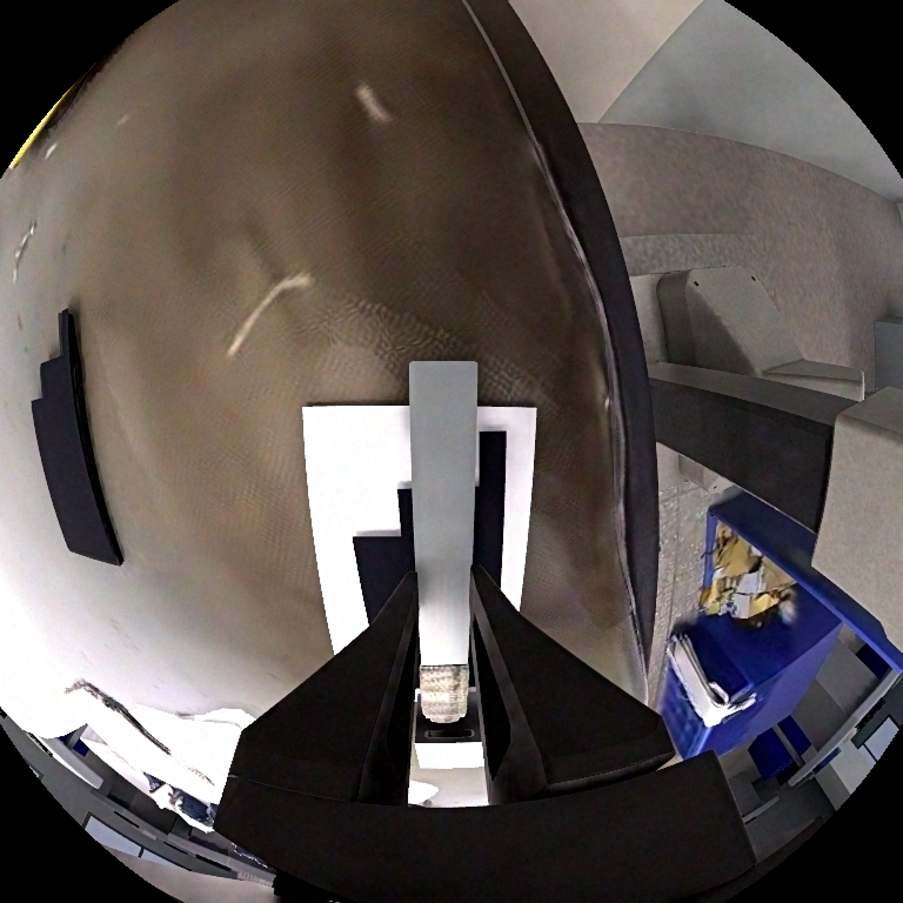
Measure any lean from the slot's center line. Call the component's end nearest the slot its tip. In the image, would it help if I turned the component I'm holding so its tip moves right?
Yes

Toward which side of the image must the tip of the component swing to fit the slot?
Right

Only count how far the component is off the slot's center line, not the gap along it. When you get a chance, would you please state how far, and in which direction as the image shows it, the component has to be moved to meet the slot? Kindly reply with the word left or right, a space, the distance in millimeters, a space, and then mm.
right 1.8 mm

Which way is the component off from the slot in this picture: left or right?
left

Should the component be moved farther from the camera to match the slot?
Yes

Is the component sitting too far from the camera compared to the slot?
No
